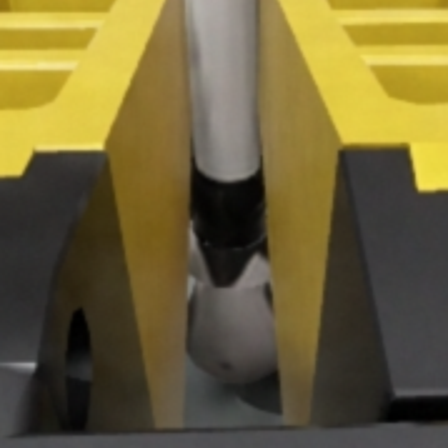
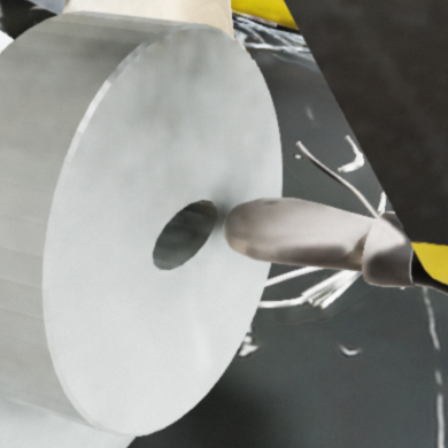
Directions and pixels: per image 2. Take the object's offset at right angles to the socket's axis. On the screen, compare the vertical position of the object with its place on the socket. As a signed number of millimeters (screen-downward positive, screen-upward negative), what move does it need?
+3.8 mm
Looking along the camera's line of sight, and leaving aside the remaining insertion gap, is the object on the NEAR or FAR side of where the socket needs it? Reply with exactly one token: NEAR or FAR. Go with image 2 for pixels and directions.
FAR
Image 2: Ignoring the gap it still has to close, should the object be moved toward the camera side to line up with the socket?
Yes
